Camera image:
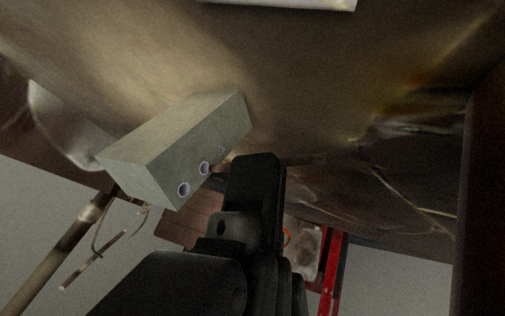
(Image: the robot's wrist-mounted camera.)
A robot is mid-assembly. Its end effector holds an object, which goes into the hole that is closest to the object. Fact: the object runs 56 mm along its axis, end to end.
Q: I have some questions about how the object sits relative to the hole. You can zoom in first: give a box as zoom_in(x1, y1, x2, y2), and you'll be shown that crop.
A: zoom_in(170, 120, 270, 220)
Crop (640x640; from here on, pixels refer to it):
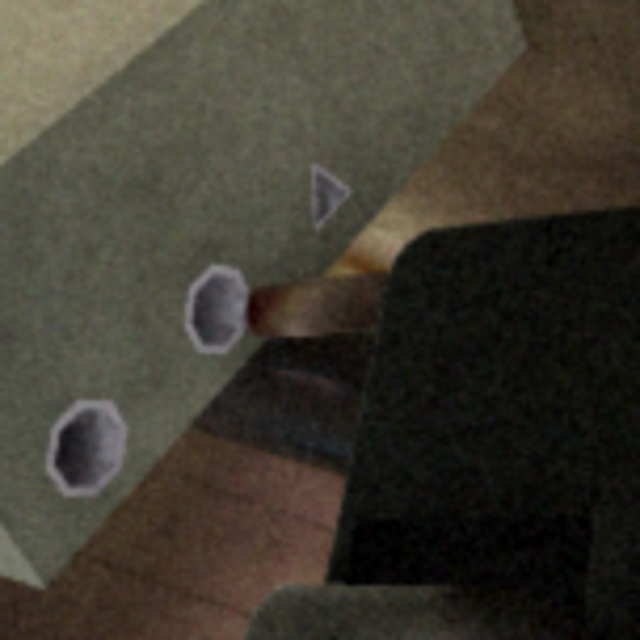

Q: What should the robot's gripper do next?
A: Swing the object's rear end 11° down in the image and 3° closer to the camera, pivoting on its leading end. Move the object 3.4 mm closer to the camera. Then guide it straight in.
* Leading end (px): (262, 311)
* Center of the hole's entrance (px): (218, 310)
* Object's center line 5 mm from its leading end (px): (314, 306)
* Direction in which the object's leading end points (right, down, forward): [-0.89, 0.09, 0.45]
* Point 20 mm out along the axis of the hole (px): (427, 343)
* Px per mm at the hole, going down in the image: 13.0
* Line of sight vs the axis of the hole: 46°
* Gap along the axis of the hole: 1.4 mm
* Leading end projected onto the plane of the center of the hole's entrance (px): (249, 309)
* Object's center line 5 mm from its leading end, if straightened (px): (311, 318)
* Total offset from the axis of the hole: 3.4 mm
